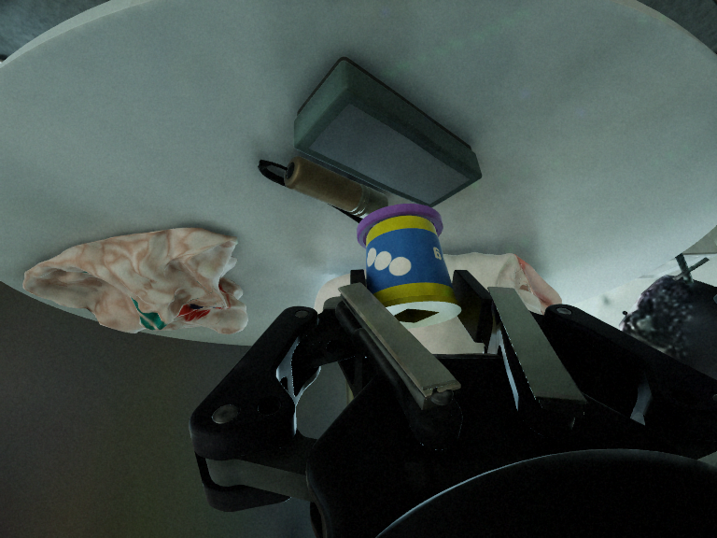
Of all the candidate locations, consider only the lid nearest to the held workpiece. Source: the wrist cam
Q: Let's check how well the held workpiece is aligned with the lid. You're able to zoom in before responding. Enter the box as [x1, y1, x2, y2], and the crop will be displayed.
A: [320, 150, 540, 370]
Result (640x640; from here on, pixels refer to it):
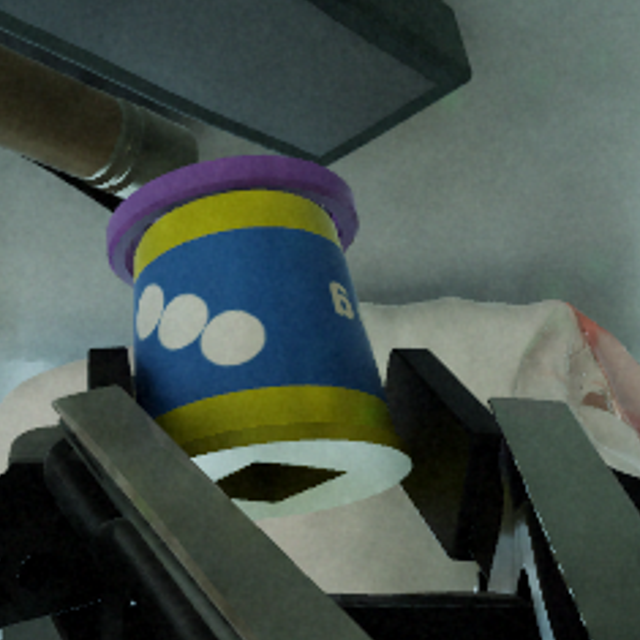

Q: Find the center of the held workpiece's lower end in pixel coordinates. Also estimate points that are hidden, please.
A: [233, 244]

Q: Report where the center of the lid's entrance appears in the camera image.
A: [231, 250]

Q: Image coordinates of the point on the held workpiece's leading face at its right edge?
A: [335, 229]

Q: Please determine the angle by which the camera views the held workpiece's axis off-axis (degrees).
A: 60

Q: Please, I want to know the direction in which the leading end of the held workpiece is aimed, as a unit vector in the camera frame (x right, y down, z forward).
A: [-0.06, -0.91, 0.42]

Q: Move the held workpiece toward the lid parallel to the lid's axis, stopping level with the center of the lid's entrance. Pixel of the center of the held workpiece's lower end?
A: [230, 218]

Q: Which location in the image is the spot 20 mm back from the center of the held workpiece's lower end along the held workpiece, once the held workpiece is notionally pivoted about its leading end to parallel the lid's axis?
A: [245, 341]

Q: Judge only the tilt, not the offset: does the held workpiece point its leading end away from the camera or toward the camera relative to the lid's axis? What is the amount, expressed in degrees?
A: 2° away

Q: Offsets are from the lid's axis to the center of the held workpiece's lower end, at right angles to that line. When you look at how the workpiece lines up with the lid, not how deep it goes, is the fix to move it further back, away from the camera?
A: Yes

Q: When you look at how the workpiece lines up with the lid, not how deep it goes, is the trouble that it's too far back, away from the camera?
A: No
